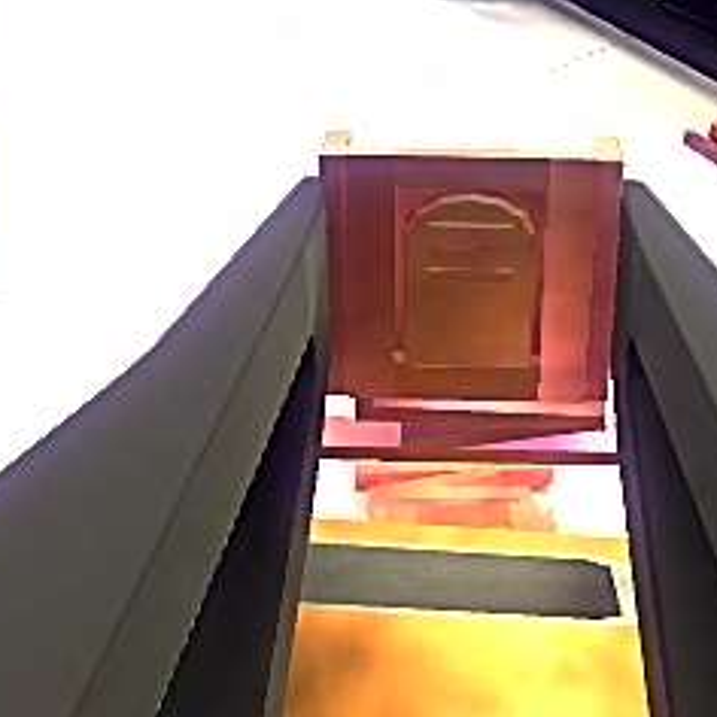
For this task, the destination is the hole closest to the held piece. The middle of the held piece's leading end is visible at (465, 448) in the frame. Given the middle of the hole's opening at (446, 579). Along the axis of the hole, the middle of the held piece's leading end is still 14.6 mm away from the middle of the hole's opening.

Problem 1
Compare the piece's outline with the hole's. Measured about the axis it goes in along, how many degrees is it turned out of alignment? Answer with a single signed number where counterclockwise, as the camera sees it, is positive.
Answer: -2 degrees
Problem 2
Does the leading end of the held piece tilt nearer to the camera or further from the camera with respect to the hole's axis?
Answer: further
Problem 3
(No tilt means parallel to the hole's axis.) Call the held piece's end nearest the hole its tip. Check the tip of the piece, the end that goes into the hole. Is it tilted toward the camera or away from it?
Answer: Away from it
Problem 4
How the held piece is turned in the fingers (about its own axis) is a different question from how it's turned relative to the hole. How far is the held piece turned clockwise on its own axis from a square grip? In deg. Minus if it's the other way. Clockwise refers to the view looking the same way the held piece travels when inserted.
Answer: +1
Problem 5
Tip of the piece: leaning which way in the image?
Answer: Right
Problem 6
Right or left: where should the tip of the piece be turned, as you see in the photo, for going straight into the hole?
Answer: left
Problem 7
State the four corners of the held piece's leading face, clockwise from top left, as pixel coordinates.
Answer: (313, 429), (617, 436), (621, 466), (307, 460)
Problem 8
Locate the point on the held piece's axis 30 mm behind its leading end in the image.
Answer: (471, 199)
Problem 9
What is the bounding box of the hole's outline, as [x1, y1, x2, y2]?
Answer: [266, 540, 623, 621]
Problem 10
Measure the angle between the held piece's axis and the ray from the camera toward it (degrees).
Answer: 45 deg
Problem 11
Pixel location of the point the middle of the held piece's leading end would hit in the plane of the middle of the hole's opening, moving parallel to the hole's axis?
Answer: (450, 580)
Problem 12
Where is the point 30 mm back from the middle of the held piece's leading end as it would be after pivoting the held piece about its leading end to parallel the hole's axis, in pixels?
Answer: (495, 169)
